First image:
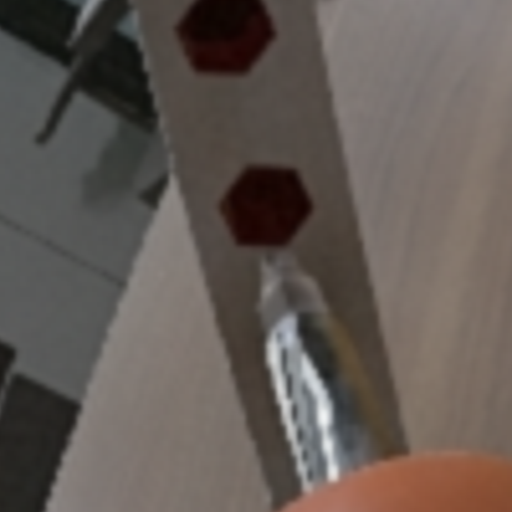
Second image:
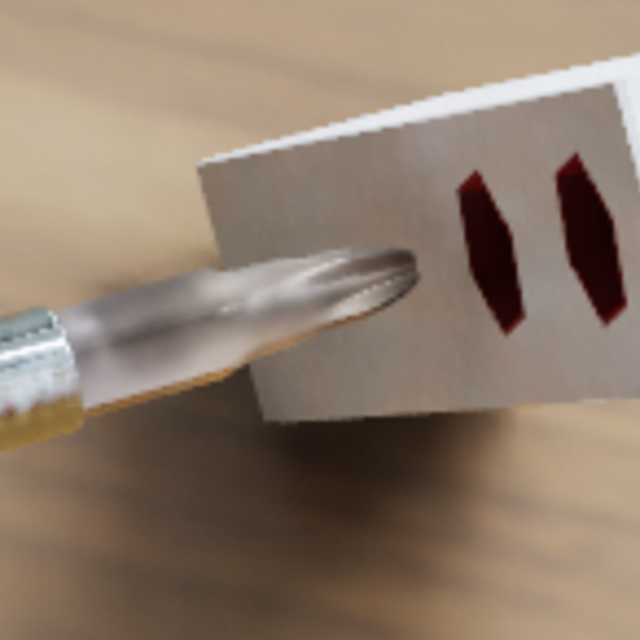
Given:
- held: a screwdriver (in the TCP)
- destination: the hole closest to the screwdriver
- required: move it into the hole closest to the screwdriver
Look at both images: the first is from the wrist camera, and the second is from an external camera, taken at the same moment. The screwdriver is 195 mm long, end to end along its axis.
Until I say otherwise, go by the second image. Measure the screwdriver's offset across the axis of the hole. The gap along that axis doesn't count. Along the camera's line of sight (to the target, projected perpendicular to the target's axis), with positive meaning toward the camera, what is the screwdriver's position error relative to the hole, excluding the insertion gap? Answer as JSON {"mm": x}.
{"mm": -5.4}
